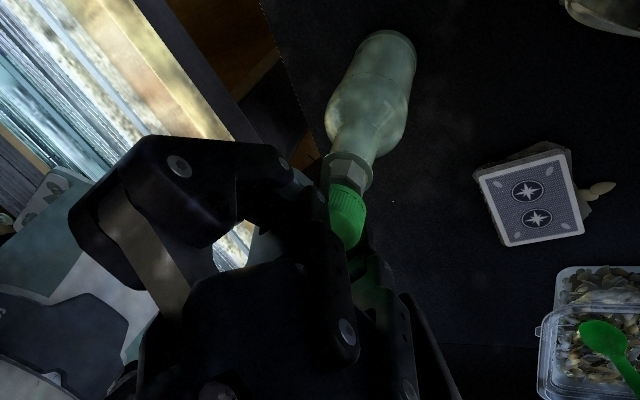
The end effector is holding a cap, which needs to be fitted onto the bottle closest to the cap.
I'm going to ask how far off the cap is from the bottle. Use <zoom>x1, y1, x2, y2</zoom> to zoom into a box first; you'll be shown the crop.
<zoom>290, 140, 400, 250</zoom>
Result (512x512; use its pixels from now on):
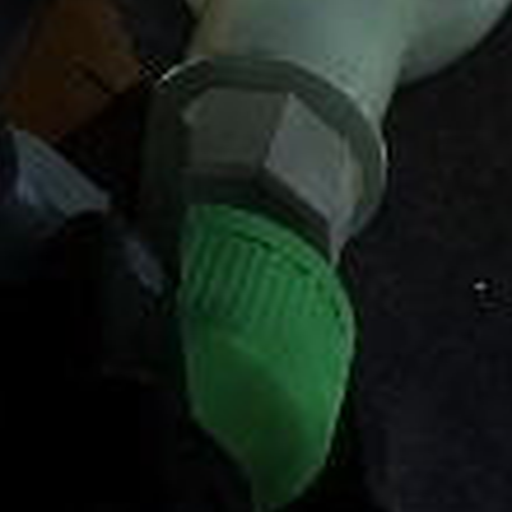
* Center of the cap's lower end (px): [215, 316]
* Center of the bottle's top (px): [228, 245]
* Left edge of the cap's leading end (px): [83, 270]
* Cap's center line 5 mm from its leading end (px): [203, 351]
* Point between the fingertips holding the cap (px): [172, 273]
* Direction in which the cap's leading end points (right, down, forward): [0.25, -0.60, 0.76]
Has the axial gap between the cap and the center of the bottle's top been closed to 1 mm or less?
No
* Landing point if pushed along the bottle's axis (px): [238, 250]
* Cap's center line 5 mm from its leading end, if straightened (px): [202, 352]
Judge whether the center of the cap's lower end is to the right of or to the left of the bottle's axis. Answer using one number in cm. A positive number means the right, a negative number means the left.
0.10
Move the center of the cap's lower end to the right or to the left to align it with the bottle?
Left
